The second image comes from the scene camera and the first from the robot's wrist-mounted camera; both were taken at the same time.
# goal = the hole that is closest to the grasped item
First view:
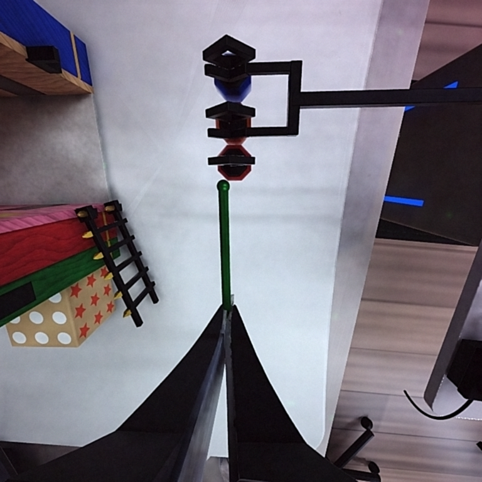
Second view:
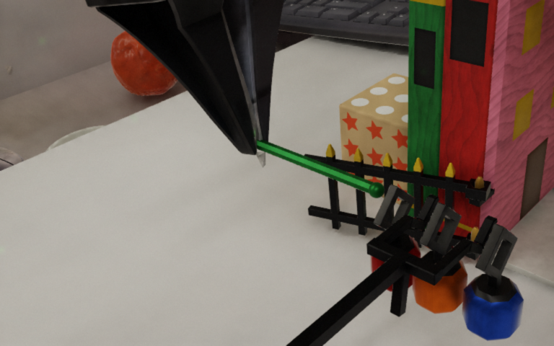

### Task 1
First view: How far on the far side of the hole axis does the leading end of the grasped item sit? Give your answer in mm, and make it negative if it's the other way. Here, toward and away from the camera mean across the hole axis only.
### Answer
-2.1
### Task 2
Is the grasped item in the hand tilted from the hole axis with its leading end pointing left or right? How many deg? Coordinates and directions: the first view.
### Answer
Right, 0.3°
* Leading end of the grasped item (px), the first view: (223, 179)
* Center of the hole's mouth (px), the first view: (230, 117)
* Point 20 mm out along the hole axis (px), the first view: (231, 172)
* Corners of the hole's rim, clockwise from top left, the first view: (214, 117), (229, 113), (246, 116), (231, 120)
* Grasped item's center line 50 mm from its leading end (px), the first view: (226, 291)
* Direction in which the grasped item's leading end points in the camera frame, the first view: [-0.01, -0.96, -0.28]
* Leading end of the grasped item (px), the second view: (382, 192)
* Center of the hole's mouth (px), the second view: (436, 227)
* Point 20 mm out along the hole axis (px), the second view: (383, 206)
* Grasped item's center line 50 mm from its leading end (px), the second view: (276, 150)
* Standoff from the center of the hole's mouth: 22.8 mm
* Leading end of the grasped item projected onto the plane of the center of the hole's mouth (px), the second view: (443, 216)
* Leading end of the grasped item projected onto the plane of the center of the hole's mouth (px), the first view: (221, 115)
